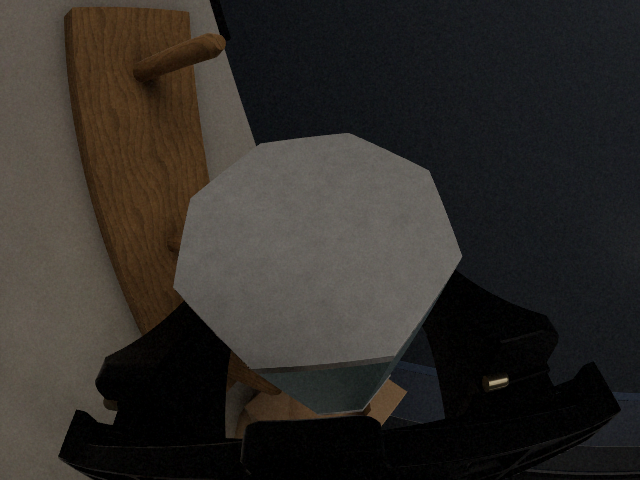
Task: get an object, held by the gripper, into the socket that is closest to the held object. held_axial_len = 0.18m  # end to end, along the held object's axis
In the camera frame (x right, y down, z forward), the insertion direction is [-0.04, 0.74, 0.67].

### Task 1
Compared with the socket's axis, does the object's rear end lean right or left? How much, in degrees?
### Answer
4° left

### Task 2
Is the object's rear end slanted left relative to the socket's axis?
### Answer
yes

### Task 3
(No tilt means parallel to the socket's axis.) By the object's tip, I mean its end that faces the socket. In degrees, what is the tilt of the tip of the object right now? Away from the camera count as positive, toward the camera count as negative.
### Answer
+15°

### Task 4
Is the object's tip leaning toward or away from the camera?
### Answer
It's leaning away from the camera.

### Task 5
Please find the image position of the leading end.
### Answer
(335, 364)

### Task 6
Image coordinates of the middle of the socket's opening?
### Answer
(328, 398)

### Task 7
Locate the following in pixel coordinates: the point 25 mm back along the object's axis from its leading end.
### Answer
(334, 357)

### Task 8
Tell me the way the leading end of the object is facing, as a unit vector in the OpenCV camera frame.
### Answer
[0.08, 0.56, 0.82]

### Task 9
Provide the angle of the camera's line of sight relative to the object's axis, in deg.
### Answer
12

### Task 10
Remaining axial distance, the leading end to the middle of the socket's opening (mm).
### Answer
Unclear at this size: roughly 71 to 104 mm. A closer look would settle it.

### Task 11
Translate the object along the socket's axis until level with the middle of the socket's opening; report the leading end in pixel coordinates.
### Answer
(329, 398)
